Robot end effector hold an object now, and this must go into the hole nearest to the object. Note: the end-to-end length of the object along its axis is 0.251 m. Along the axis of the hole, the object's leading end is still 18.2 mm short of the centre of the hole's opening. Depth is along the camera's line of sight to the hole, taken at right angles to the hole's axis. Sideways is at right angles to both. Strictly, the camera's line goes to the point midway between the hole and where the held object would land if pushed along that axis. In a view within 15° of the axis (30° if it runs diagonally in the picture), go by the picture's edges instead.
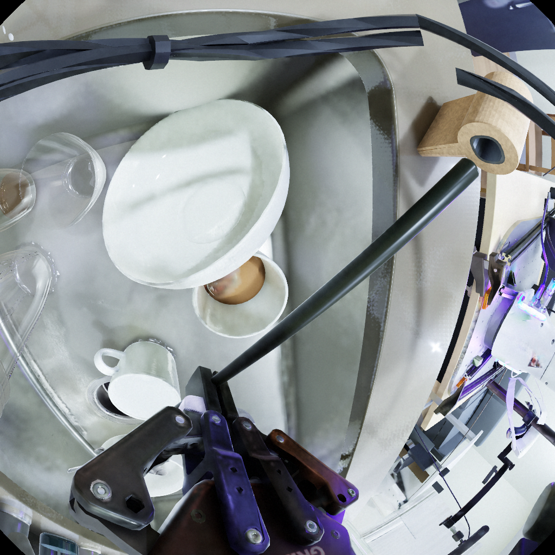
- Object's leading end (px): (472,165)
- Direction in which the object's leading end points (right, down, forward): [0.66, -0.62, -0.43]

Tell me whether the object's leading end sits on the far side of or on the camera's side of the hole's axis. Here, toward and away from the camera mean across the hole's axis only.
Camera's side

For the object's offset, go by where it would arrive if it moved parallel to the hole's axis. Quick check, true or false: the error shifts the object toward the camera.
True
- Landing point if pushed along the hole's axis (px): (485,133)

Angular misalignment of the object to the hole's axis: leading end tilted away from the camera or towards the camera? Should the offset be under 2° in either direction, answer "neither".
Towards

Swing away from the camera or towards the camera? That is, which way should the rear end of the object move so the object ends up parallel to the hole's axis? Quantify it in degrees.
Towards, 13.3°
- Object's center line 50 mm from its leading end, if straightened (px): (406,282)

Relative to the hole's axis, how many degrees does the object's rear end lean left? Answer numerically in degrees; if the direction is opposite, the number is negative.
17.3

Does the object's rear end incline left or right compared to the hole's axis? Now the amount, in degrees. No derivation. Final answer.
Left, 17.3°
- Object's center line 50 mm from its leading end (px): (375,255)
